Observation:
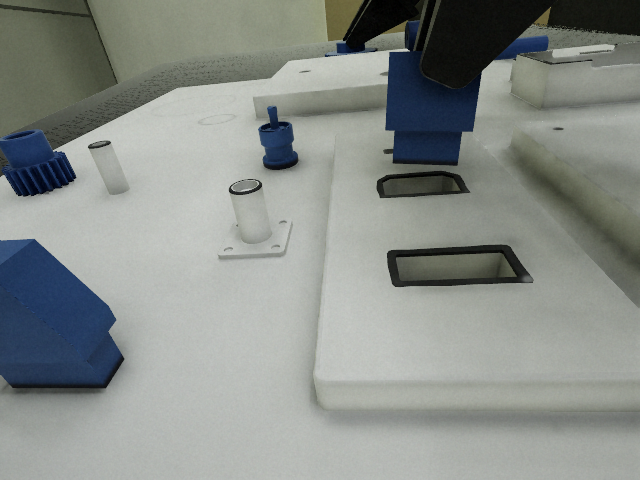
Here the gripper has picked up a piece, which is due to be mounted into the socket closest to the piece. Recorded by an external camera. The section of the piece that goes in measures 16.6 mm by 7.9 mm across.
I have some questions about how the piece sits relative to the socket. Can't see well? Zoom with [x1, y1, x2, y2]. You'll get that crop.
[350, 30, 530, 210]
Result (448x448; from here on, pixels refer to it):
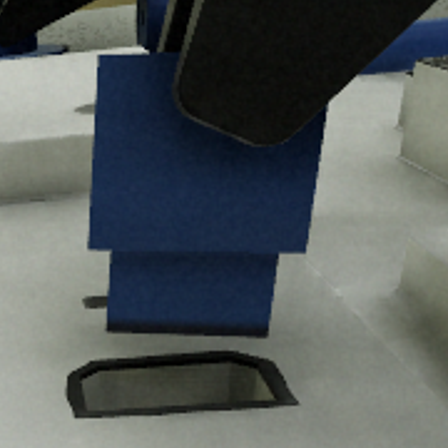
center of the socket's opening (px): (172,382)
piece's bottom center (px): (184,326)
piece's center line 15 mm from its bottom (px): (199,181)
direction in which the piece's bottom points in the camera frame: [0.02, 0.91, 0.42]
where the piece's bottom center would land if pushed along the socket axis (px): (182,368)
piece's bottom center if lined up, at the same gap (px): (175,339)
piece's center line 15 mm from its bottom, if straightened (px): (192,185)
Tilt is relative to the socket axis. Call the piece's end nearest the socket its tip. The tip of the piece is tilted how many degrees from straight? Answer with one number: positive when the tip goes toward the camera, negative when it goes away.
+9°
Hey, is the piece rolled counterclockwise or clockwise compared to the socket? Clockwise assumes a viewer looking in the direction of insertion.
clockwise
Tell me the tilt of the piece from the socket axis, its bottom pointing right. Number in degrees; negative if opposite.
-3
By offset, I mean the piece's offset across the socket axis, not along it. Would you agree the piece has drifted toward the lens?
No
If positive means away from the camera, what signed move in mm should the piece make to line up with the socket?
-3.5 mm
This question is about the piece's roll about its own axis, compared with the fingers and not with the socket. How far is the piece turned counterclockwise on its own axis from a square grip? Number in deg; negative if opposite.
-9
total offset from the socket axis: 3.6 mm
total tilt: 9°
